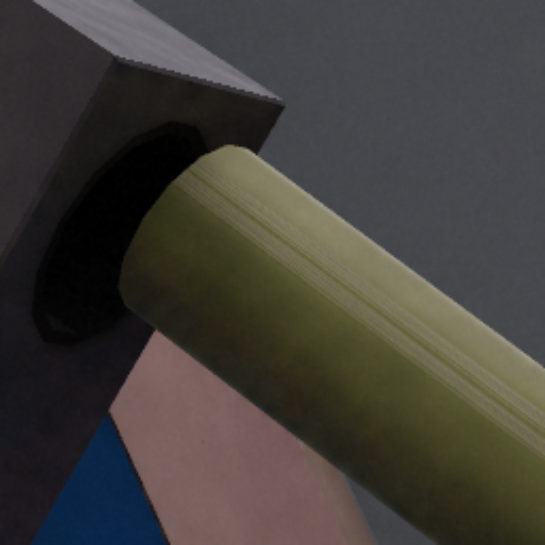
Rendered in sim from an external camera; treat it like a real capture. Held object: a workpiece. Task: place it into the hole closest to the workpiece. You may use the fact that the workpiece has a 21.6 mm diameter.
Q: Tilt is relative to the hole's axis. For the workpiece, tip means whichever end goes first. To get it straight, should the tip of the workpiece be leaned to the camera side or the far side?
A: Lean it 2° to the far side.
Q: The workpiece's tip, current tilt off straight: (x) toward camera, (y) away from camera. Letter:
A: x
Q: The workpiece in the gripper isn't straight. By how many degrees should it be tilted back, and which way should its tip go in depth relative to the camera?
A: 2°, tip away from the camera
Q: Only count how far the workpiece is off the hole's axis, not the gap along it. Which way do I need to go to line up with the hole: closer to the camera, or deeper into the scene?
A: Closer to the camera.
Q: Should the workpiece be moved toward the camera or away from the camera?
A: toward the camera
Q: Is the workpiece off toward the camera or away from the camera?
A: away from the camera
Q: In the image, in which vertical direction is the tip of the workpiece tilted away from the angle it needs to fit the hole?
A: Up
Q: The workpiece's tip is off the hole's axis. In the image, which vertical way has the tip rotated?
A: Up
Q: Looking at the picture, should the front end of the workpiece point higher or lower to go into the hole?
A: lower
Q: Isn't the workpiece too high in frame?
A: Yes
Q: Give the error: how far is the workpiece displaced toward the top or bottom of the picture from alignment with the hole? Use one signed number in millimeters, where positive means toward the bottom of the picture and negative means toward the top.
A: -4.6 mm
